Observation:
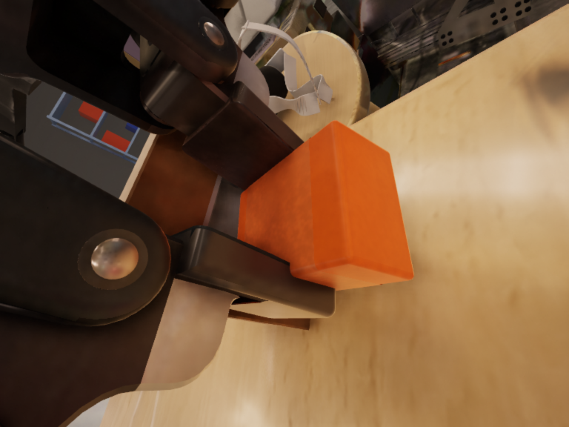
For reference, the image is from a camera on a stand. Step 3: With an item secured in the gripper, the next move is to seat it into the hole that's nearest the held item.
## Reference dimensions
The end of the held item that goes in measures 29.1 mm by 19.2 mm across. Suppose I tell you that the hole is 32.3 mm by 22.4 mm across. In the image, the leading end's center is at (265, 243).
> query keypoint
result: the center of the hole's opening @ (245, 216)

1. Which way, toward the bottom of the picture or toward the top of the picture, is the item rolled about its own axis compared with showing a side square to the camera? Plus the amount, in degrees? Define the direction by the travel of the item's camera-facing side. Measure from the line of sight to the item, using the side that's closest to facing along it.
29° up

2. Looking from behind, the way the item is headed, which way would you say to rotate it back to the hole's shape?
Clockwise.

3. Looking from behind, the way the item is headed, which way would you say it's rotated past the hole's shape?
Counterclockwise.

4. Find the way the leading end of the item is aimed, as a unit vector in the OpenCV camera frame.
[-0.60, 0.32, 0.74]

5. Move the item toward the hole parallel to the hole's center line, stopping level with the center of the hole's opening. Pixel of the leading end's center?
(251, 246)

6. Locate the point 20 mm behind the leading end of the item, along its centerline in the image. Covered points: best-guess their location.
(311, 224)

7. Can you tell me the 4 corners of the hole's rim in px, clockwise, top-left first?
(227, 157), (279, 188), (264, 274), (199, 254)

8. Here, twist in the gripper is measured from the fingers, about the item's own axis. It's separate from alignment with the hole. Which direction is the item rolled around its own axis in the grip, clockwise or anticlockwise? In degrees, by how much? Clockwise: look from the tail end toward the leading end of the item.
8° anticlockwise

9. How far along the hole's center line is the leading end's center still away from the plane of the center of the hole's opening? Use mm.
7.1 mm

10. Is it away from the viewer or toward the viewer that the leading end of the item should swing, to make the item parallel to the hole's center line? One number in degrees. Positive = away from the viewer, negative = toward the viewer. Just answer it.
-3

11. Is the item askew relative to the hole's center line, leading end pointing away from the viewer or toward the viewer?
Away

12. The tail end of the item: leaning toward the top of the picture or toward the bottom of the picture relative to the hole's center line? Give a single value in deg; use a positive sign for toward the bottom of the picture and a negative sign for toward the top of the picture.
-6

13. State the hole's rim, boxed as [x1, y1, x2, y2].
[199, 157, 279, 274]

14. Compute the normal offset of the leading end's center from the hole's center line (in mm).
9.9

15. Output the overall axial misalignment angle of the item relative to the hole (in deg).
7
